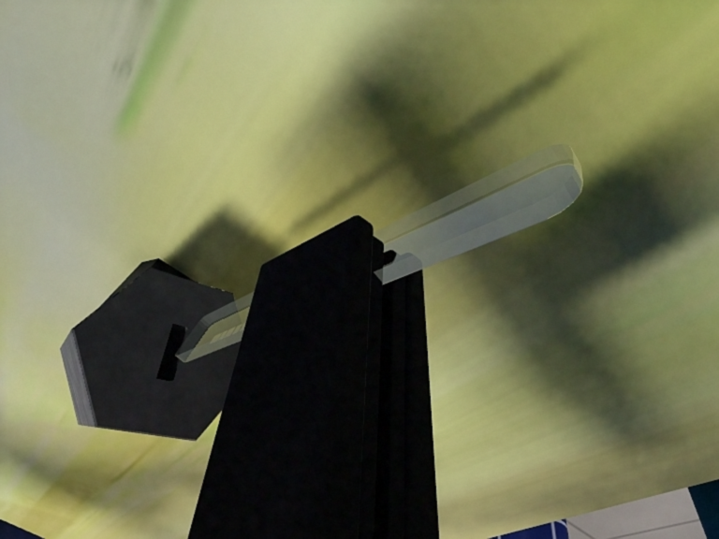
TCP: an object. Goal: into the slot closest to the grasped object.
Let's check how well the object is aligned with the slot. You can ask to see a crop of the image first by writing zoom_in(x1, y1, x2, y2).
zoom_in(150, 280, 280, 410)
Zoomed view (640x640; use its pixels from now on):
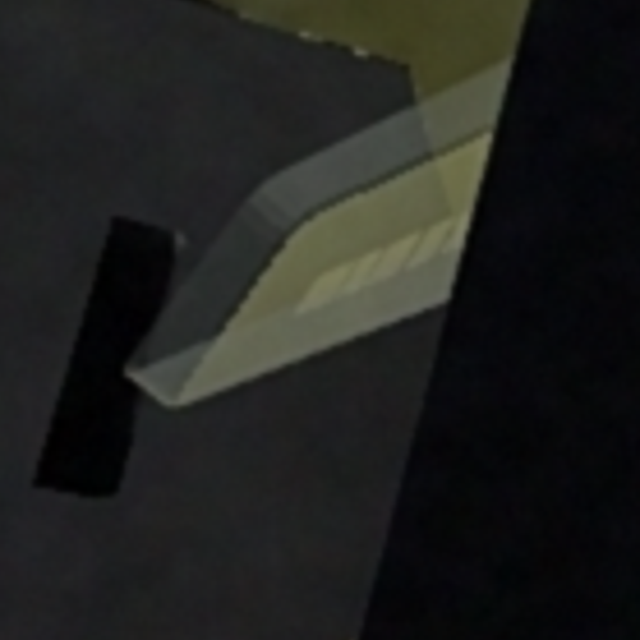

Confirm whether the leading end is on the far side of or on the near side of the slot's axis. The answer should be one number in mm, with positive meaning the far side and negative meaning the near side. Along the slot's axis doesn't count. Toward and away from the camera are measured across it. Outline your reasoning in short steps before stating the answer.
Leading end at (210, 296), slot at (114, 356)
Gap along the axis ≈ 8.5 mm
Pushed straight in, it lands at (160, 318)
Its miss has a component of 57.6 px to the far side
Scale that way ≈ 20.79 px/mm
Offset = 57.6 / 20.79 = 2.8 mm
Answer: 2.8

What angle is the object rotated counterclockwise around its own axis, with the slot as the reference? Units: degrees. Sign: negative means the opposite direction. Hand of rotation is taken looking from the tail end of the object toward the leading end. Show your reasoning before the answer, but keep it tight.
Across its leading end, its midline runs from (187, 278) to (232, 314)
Matched to the slot, that would run from (183, 288) to (236, 304)
So it's rolled about 23° clockwise
Answer: -23

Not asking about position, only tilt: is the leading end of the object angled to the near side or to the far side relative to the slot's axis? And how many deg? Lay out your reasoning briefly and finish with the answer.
If it were straight, the object would be seen about 18° from end-on
It's seen about 32° from end-on
Its tail end leans 32 - 18 = 14° to the far side, so its leading end points to the near side
Answer: 14° to the near side
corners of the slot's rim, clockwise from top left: (113, 215), (191, 235), (115, 502), (32, 485)
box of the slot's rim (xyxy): [32, 215, 191, 502]
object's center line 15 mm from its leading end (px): (385, 218)
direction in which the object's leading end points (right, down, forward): [-0.73, 0.32, 0.60]
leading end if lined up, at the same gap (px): (161, 336)
